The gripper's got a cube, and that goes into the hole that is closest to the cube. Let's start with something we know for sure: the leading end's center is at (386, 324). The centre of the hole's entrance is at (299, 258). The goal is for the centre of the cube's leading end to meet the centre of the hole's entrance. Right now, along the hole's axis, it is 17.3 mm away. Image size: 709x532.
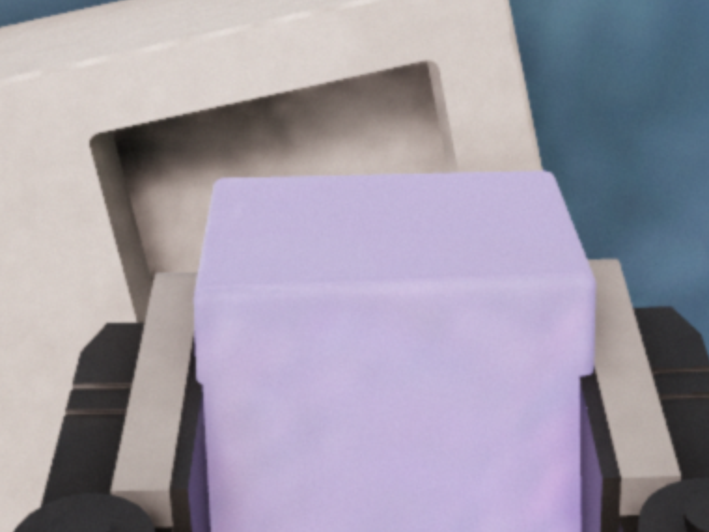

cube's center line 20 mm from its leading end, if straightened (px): (401, 396)
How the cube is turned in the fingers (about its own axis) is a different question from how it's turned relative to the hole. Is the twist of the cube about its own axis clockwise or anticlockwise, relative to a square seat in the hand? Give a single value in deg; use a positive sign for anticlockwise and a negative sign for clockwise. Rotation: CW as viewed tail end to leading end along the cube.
0
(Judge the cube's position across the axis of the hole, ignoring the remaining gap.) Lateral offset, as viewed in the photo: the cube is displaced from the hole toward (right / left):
Right
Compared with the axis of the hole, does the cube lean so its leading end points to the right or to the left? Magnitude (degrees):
4 deg right
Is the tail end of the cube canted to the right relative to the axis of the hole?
no
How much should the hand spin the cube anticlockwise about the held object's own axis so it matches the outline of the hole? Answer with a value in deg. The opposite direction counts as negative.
10
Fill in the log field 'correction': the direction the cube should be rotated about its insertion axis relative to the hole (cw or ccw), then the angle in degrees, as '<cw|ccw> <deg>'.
ccw 10
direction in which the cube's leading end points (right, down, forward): [0.04, -0.20, 0.98]
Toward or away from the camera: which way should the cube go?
Toward the camera
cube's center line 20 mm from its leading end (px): (389, 396)
